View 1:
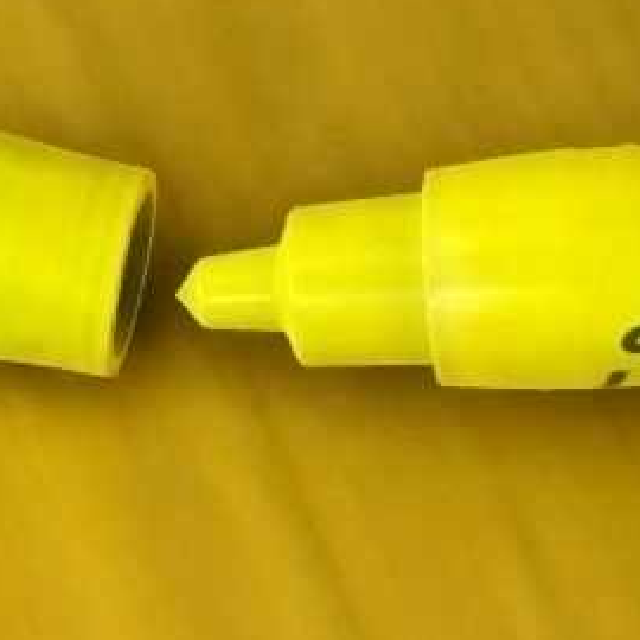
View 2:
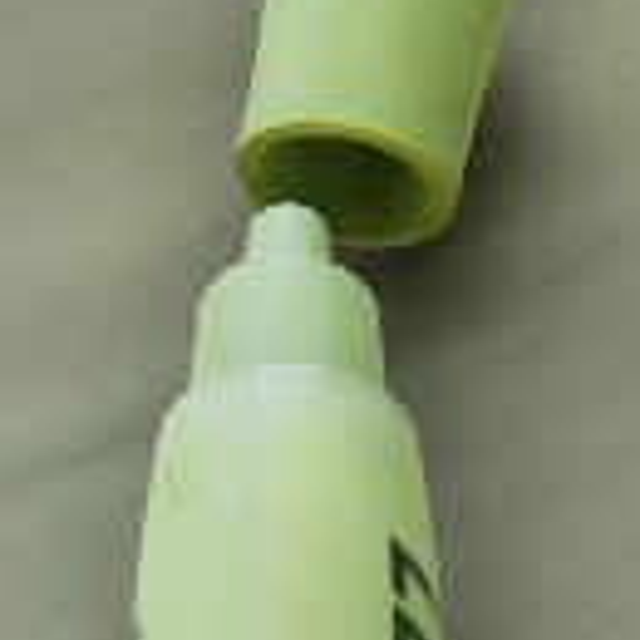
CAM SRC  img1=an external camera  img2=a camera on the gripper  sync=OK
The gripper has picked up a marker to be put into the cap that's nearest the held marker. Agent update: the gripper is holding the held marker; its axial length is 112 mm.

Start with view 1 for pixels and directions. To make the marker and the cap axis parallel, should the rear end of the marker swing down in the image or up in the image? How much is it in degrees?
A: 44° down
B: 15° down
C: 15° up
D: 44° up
B
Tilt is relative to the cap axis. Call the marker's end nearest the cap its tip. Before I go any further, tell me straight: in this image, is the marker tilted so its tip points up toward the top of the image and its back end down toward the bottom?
No
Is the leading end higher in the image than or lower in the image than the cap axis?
lower
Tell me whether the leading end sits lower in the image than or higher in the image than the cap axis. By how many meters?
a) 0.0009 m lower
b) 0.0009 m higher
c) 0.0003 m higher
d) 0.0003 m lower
a
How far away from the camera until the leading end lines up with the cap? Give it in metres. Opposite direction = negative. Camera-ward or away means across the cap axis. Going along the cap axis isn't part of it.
0.0039
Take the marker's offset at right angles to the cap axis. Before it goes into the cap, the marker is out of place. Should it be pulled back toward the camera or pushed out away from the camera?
Pushed out
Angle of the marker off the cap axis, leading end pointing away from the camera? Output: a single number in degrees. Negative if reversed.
1
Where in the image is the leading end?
(175, 295)
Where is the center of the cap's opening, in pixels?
(133, 274)
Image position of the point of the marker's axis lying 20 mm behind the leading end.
(445, 276)
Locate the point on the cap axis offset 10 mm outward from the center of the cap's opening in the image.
(264, 300)
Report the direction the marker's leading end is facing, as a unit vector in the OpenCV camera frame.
[-0.99, 0.06, 0.16]
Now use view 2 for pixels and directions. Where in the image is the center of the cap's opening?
(343, 188)
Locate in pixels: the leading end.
(288, 206)
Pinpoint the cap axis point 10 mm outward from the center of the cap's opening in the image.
(315, 312)
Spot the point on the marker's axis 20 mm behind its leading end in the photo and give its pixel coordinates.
(287, 453)
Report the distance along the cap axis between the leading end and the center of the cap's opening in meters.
0.0039 m
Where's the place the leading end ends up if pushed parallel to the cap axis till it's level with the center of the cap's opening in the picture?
(299, 160)
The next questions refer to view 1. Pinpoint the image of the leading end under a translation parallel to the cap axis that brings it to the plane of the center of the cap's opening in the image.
(124, 284)
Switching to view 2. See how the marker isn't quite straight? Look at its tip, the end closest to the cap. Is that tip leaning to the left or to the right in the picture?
Left
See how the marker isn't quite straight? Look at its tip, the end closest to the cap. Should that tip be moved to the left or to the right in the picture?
Right
